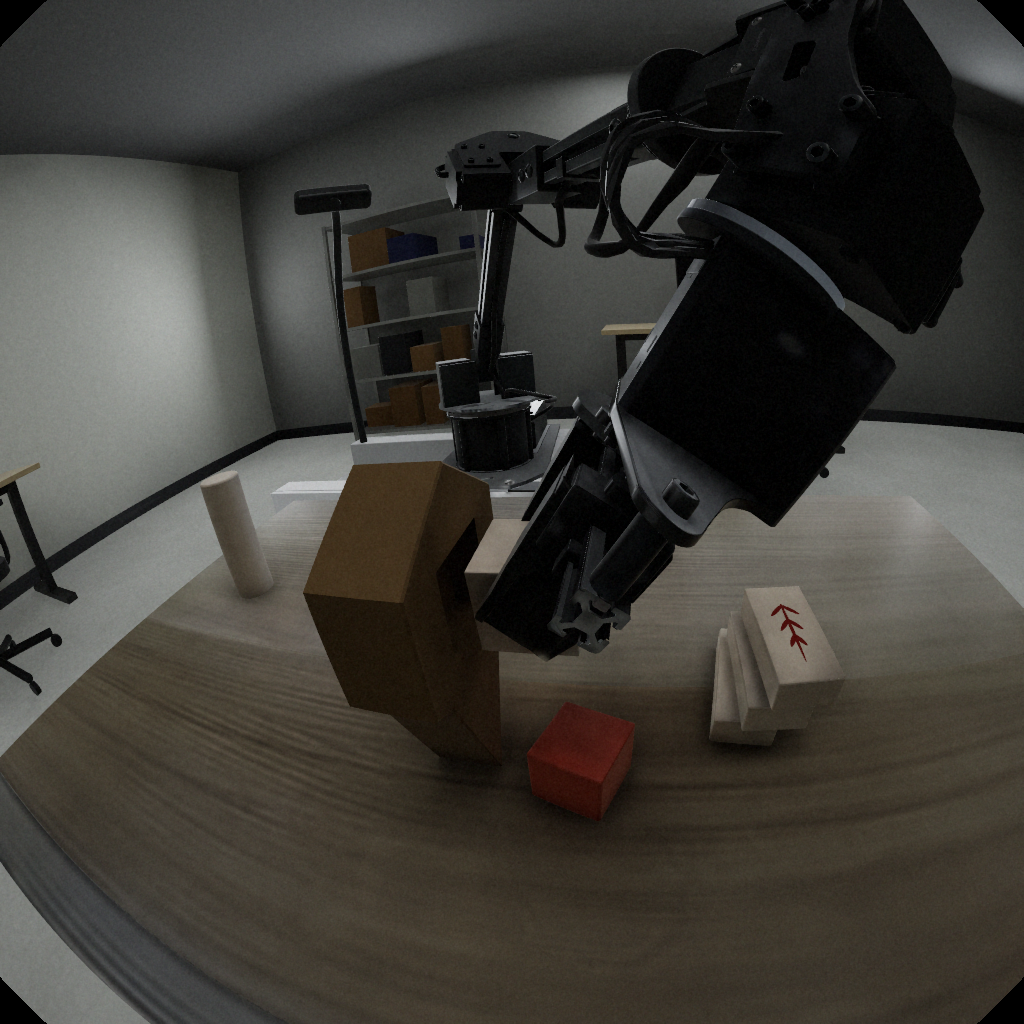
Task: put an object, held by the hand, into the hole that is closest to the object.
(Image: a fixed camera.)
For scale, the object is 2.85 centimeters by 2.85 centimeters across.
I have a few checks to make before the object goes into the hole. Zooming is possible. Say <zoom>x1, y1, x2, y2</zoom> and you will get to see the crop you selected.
<zoom>310, 450, 570, 710</zoom>
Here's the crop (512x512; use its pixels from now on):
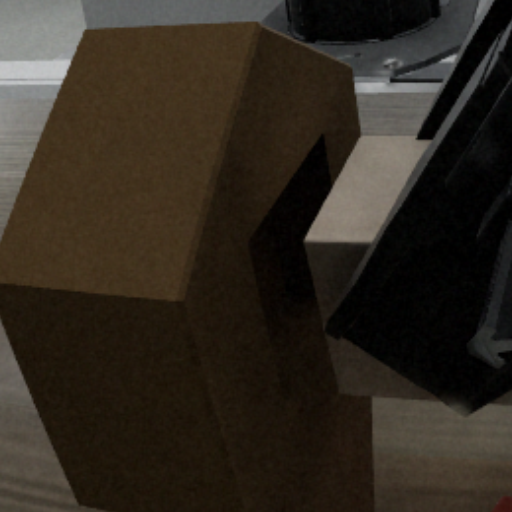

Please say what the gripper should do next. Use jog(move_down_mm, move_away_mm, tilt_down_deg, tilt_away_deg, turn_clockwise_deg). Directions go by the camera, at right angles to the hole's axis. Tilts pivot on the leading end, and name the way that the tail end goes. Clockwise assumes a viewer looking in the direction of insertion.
jog(2.3, -5.4, 0, 1, 3)

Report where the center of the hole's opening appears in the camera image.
(306, 275)

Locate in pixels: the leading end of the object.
(349, 262)

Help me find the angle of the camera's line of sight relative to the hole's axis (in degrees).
70

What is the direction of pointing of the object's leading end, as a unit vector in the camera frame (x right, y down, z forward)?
[-0.96, 0.01, 0.27]

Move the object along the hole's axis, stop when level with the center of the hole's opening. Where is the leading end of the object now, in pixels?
(319, 261)
